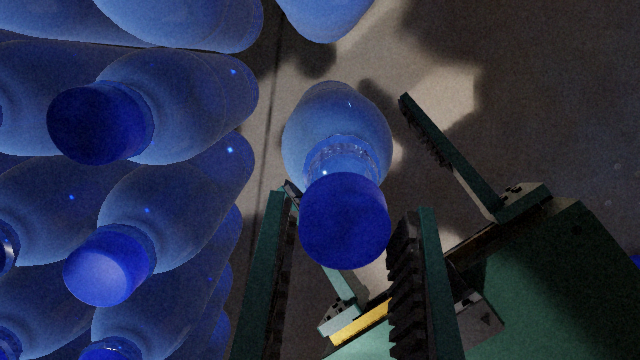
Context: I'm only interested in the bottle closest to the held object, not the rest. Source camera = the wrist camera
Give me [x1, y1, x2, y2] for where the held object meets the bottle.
[290, 140, 470, 320]
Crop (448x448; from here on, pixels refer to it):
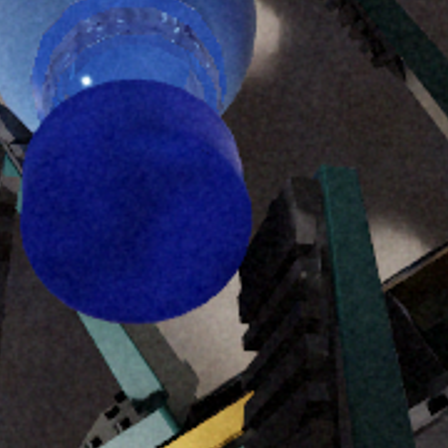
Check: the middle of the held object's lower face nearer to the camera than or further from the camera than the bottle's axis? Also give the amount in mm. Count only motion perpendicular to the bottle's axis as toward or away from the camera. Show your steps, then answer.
Leading end at x=131, y=178, bottle at x=134, y=114
Gap along the axis ≈ 11.0 mm
Pushed straight on, it lands at x=127, y=149
Its miss has a component of 32.8 px further from the camera
Scale that way ≈ 6.5 px/mm
Offset = 32.8 / 6.5 = 5.0 mm
Final answer: further, 5.0 mm
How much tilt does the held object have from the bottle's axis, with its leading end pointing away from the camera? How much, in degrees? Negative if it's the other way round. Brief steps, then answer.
If it were straight, the held object would be seen about 23° from end-on
It's seen about 30° from end-on
Its back end leans 30 - 23 = 7° further from the camera, so its leading end points nearer to the camera
Final answer: -7
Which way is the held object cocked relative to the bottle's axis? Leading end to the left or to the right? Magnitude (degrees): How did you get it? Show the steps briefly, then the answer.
Leading end at x=131, y=178
10 mm back along its center line: x=135, y=219
If it were straight, that would be at x=136, y=210
The difference has a component of 2.3 px to the left
At about 8.11 px/mm, that's 2.3 / 8.11 = 0.3 mm
Its back end leans asin(0.3 / 10) = 2° that way, so its leading end points to the right
Final answer: right, 2 deg
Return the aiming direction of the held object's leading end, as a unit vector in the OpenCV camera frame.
[0.01, -0.42, 0.91]
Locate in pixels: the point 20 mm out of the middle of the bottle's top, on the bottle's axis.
x=144, y=167
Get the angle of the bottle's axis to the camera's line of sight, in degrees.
19 deg
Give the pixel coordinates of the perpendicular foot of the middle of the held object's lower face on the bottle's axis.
x=139, y=141
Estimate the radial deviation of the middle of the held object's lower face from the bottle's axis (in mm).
5.4 mm
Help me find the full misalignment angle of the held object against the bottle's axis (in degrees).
7 deg
